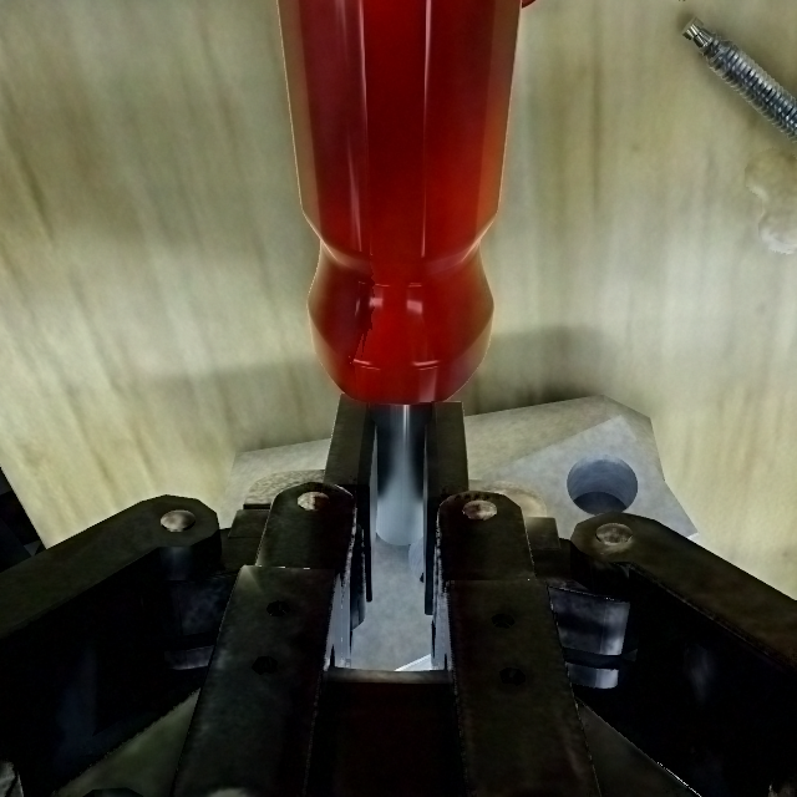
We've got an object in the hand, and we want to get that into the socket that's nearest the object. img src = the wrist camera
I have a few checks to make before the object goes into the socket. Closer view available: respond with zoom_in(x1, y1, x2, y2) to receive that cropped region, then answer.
zoom_in(250, 360, 530, 640)
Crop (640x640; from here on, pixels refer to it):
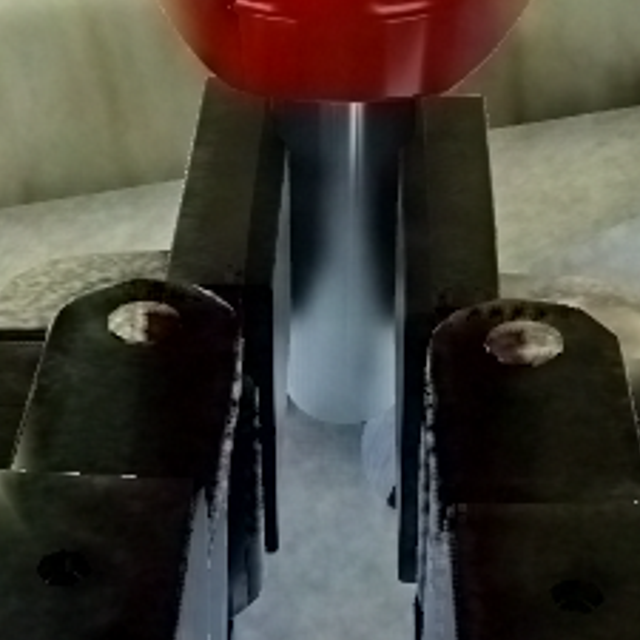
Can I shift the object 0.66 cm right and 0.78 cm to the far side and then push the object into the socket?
Not yet. That move goes the wrong way. Tilt the object's tail end 9° left and 8° to the near side, pivoting on its leading end. Shift the object 0.66 cm right and 0.78 cm to the near side. Then push it straight in.
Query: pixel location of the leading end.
(344, 375)
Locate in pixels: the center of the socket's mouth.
(441, 445)
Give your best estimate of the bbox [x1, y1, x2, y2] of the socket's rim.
[361, 371, 522, 522]
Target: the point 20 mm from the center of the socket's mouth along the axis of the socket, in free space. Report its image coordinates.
(418, 349)
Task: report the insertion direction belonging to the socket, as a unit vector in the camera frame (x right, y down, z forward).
[0.13, 0.53, 0.84]
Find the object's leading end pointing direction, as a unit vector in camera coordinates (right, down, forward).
[0.00, 0.67, 0.74]
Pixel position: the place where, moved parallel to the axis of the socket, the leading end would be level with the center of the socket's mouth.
(348, 387)
